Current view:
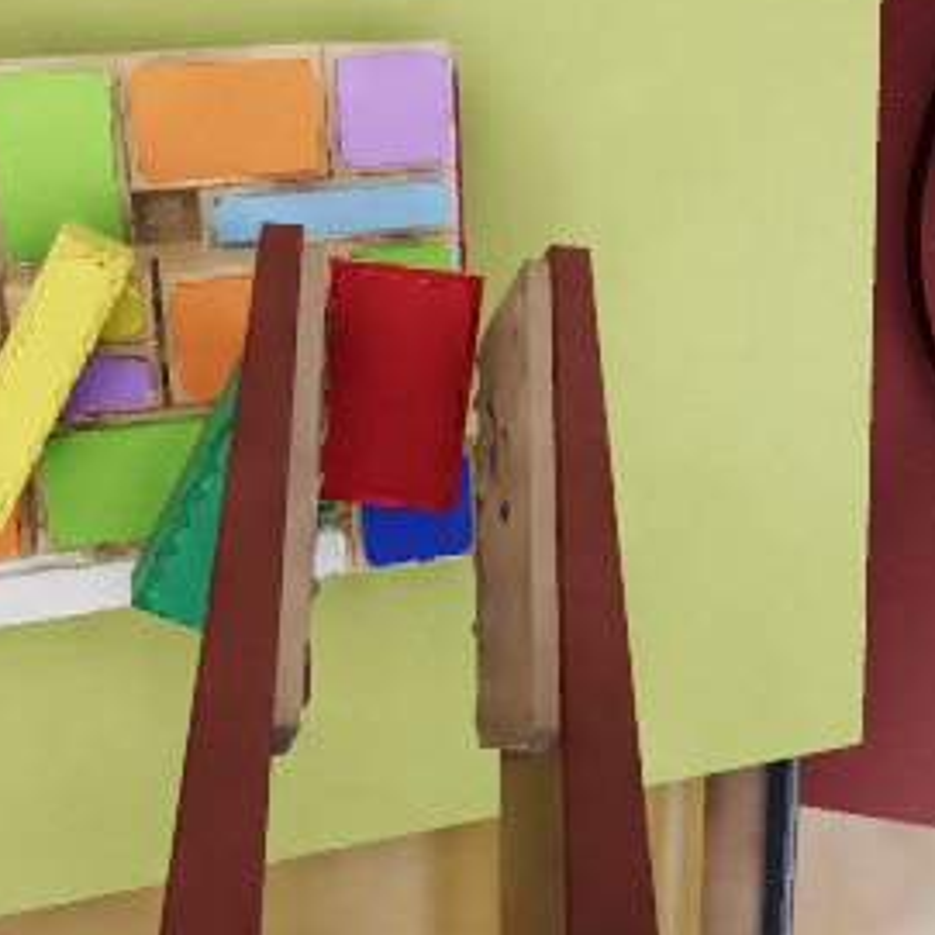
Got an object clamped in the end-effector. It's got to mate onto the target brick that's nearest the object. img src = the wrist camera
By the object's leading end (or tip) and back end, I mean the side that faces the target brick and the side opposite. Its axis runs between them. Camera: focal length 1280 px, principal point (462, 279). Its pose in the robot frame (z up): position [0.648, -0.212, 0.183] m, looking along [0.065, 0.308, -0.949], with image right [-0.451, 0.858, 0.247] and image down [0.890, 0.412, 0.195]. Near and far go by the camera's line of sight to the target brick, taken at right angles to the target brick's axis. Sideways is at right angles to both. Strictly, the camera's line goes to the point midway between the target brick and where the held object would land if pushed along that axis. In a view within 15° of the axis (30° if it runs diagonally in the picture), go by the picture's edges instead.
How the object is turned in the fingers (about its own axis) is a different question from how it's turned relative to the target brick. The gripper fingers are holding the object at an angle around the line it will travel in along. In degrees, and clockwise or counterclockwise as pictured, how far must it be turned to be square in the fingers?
2 degrees, counterclockwise
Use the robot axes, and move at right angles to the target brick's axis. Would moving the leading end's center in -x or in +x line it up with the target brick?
+x
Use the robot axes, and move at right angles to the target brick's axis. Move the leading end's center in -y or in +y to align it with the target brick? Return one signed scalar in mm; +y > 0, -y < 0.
-4.1
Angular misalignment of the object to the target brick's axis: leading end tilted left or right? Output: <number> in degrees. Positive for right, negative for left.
2
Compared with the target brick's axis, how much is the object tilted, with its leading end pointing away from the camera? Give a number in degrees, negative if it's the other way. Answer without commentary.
10
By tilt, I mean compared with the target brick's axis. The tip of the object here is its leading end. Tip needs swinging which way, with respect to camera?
Toward the camera.
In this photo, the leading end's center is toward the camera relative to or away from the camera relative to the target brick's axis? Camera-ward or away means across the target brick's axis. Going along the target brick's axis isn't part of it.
Toward
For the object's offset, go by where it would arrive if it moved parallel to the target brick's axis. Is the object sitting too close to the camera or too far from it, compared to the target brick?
Too close
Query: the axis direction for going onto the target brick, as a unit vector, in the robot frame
[0.00, 0.00, -1.00]
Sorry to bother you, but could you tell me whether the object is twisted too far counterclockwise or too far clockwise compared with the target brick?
Counterclockwise
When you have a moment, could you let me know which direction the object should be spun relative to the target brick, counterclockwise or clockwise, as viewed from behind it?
Clockwise
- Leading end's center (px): (383, 374)
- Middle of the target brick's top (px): (261, 511)
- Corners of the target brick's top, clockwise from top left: (263, 366), (377, 415), (258, 650), (143, 609)
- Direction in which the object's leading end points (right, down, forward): [-0.14, -0.06, 0.99]
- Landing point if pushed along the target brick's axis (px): (375, 363)
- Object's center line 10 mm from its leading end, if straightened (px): (403, 401)
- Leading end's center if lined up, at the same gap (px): (265, 527)
